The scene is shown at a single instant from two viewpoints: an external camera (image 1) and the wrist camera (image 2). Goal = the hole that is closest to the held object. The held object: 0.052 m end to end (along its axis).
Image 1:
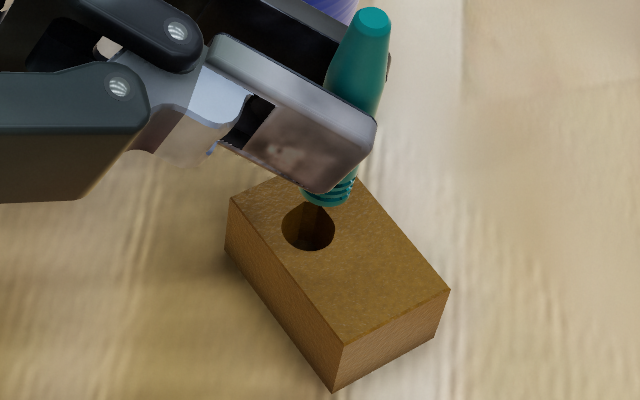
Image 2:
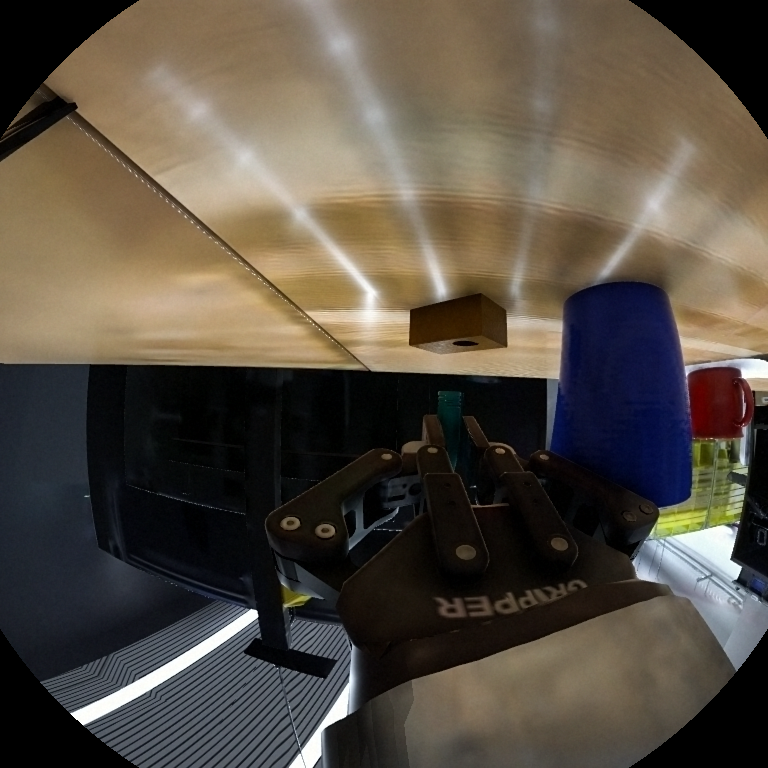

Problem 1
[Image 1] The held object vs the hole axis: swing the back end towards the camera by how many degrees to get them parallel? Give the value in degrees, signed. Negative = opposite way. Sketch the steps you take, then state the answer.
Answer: If it were straight, the held object would be seen about 39° from end-on
It's seen about 38° from end-on
Its back end leans 39 - 38 = 1° towards the camera, so its leading end points away from the camera
So: -1

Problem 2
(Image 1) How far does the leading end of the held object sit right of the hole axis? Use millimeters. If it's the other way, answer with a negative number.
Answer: 1.7

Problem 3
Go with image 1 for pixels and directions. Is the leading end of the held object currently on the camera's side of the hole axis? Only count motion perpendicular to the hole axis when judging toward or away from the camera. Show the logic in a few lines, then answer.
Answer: Image 1: leading end at (324, 183), hole at (308, 225)
Image 2: leading end at (451, 391), hole at (465, 343)
Let g be the gap along the axis, d the offset away from image 1's camera, and s the offset to the right in image 1
s ≈ 1.7 mm
In image 1 it looks 9.6 mm out along the axis: 0.6 g + 0.8 d = 9.6
In image 2 it looks 25.2 mm out along the axis: 0.97 g + 0.05 d + 0.22 s = 25.2
Solving: g = 26.0 mm, d = -7.5 mm
So: yes

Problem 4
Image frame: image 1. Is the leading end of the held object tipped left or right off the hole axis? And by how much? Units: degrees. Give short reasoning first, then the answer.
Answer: Leading end at (324, 183)
50 mm back along its center line: (372, 23)
If it were straight, that would be at (357, 19)
The difference has a component of 15.4 px right
At about 5.37 px/mm, that's 15.4 / 5.37 = 2.9 mm
Its back end leans asin(2.9 / 50) = 3° that way, so its leading end points left
So: left, 3 deg
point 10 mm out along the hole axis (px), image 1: (313, 200)
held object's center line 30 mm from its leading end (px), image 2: (447, 447)
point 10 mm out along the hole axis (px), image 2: (465, 362)
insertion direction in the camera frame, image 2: [0.05, -0.99, 0.09]
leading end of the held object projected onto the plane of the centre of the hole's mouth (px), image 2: (452, 343)
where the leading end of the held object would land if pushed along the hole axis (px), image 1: (311, 251)
